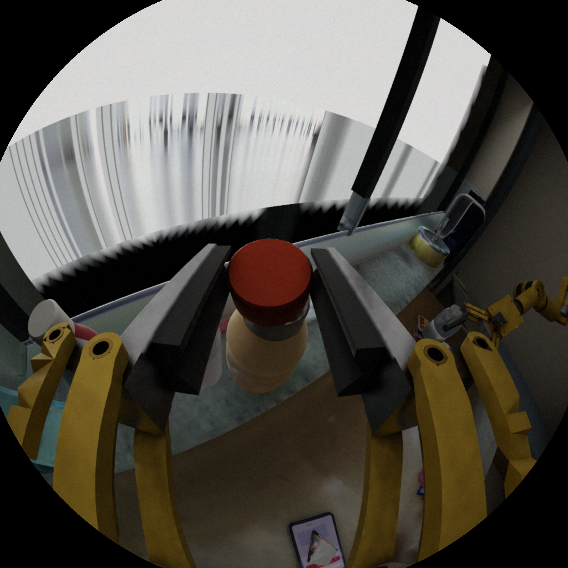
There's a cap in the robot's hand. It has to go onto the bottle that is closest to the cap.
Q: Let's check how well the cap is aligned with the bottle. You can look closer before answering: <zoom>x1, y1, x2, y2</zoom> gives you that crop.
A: <zoom>180, 220, 330, 370</zoom>
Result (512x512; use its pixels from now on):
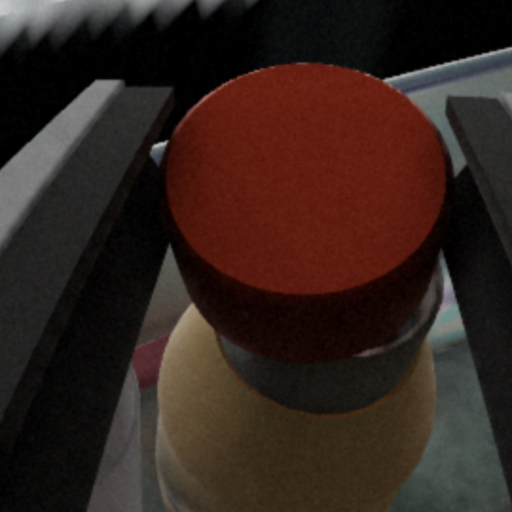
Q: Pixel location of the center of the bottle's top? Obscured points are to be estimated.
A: [337, 264]
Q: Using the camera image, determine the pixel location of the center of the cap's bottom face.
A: [307, 241]
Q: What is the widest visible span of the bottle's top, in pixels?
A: 222 px
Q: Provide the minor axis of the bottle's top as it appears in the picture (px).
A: 175 px
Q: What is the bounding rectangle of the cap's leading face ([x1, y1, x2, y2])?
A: [178, 139, 435, 362]
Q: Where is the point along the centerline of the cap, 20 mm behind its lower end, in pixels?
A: [305, 166]
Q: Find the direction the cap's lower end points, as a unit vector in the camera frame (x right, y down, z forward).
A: [-0.05, 0.52, 0.85]
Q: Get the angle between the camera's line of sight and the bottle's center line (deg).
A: 38 degrees
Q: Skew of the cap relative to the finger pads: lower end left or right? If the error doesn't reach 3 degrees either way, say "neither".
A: neither
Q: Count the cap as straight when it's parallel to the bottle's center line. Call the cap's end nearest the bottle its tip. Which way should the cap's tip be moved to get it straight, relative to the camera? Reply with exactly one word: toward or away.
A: toward
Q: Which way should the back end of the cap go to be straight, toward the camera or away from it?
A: Away from the camera, by 11°.
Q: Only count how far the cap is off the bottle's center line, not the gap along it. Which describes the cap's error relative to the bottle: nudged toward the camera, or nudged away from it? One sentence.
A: It's nudged toward the camera.
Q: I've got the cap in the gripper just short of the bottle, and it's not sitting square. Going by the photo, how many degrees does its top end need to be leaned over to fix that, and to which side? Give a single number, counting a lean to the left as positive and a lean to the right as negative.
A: -7°
